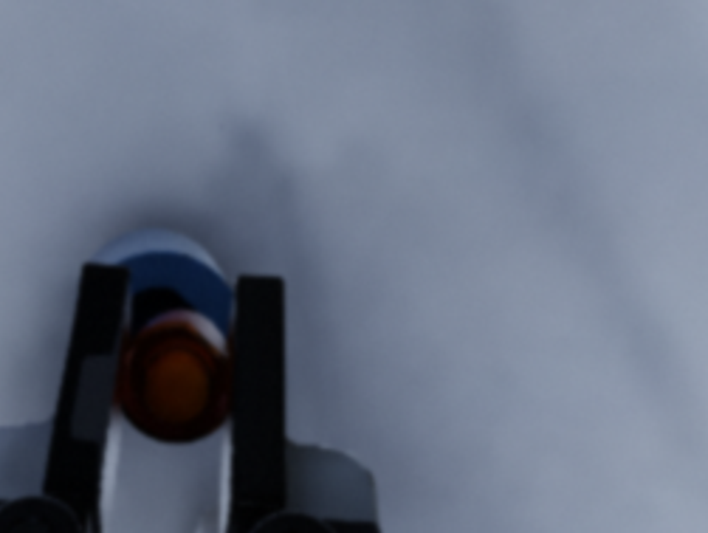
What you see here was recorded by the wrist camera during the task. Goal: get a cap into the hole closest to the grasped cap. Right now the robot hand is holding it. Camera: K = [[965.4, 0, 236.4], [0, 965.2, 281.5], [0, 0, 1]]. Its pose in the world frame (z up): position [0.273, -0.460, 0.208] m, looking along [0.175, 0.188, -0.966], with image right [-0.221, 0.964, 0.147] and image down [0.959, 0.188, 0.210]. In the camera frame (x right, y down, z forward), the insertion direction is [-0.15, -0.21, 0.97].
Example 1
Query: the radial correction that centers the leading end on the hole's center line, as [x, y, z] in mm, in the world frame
[3.1, -1.4, 0.0]
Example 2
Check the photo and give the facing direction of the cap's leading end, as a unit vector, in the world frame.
[0.06, 0.13, -0.99]
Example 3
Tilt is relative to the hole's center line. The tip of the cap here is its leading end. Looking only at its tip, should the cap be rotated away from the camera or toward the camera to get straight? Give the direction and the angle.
Toward the camera, 6.4°
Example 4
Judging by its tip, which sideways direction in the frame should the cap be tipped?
Left
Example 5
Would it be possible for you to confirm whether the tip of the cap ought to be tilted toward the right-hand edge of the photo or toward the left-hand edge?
It ought to be tilted toward the left-hand edge.
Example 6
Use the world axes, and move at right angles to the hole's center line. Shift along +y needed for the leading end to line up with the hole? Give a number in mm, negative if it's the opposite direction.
-1
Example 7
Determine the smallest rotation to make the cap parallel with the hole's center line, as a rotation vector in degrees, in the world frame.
[-7, 3, 0]
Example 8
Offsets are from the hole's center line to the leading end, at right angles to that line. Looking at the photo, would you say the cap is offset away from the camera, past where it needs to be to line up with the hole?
No
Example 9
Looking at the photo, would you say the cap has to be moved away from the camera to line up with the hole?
Yes
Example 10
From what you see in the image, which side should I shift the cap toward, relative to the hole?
The left
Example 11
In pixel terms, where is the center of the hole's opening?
(159,334)
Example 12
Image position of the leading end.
(180,352)
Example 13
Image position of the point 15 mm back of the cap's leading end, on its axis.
(178,371)
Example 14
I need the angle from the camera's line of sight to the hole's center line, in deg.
15.8
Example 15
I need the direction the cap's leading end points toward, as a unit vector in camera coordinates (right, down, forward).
[-0.04, -0.13, 0.99]
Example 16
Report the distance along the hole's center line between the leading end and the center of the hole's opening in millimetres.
22 mm
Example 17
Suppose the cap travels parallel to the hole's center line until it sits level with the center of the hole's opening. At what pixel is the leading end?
(170,320)
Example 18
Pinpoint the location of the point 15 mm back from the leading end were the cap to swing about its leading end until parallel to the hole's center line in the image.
(189,379)
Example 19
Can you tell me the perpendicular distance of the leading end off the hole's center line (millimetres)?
3
